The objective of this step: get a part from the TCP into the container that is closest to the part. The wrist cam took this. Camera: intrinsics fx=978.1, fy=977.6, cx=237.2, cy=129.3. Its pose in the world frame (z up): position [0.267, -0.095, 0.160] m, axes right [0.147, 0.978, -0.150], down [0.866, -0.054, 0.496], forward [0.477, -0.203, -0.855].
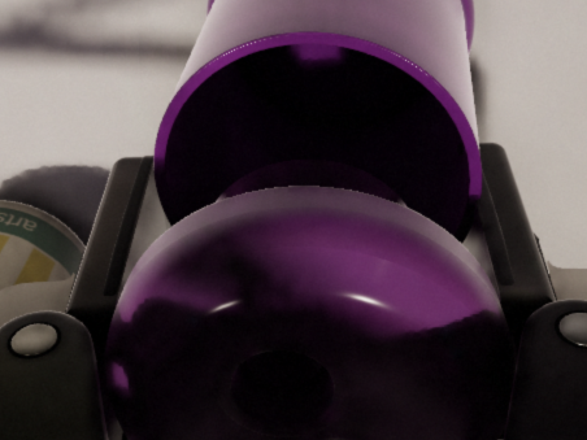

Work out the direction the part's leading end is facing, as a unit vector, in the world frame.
[-0.03, -0.07, -1.00]
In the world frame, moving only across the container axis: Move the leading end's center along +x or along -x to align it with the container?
-x
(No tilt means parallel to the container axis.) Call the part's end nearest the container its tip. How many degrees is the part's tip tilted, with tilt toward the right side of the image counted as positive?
-4°
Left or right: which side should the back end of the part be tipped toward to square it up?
Left
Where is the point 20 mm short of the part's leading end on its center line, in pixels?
(307, 356)
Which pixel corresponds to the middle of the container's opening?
(313, 182)
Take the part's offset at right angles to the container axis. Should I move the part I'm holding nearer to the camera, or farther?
I should move it nearer.
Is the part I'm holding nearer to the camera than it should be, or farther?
It's farther than it should be.
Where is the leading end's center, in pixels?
(309, 250)
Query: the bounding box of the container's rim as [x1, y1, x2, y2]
[166, 46, 467, 299]
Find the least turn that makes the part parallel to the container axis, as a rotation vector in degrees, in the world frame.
[4, -2, 0]
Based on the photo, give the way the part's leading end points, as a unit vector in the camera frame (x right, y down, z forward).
[0.08, -0.52, 0.85]
